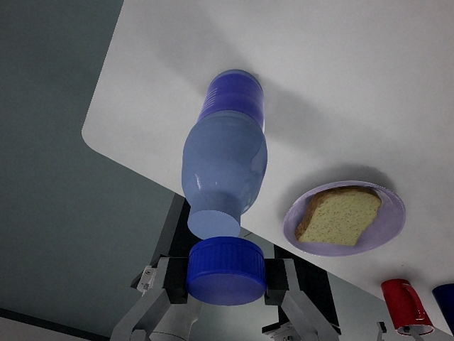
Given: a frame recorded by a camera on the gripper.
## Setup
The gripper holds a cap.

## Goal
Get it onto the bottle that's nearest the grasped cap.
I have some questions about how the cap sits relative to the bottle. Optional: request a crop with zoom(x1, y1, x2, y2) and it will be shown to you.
zoom(150, 150, 300, 300)
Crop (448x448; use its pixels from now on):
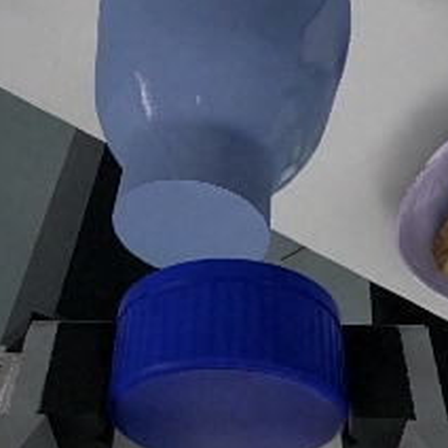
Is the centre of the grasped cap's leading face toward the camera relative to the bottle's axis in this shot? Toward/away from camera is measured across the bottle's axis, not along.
yes
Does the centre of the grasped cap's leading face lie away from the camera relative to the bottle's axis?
no
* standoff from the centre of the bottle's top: 24.7 mm
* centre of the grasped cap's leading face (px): (229, 321)
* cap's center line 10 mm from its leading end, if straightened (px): (224, 374)
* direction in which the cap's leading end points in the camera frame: [0.03, -0.65, 0.76]
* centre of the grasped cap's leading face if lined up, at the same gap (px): (173, 339)
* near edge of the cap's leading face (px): (240, 256)
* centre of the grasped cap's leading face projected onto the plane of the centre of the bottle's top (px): (240, 212)
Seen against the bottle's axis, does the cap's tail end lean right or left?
right
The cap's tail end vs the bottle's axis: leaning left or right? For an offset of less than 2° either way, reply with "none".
right
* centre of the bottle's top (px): (190, 232)
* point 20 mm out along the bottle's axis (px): (177, 316)
